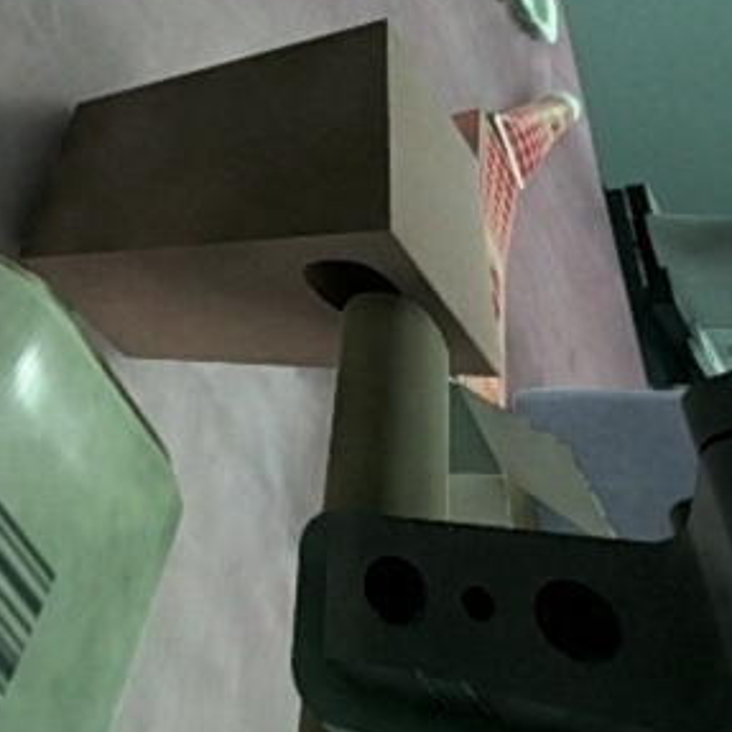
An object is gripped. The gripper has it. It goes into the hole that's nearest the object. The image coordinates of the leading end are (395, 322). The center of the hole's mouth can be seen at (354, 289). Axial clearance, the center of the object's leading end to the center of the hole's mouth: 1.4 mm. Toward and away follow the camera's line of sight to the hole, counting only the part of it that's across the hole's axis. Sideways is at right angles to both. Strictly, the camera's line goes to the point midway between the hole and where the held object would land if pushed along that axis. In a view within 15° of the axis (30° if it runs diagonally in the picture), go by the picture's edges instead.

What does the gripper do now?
Swing the object's tail end 3° right and 6° away from the camera, pivoting on its leading end. Shift the object 6.3 mm left and 6.4 mm toward the camera. Then guide it straight in.
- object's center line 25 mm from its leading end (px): (387, 465)
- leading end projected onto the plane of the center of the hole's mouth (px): (394, 315)
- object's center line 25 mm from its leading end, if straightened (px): (398, 476)
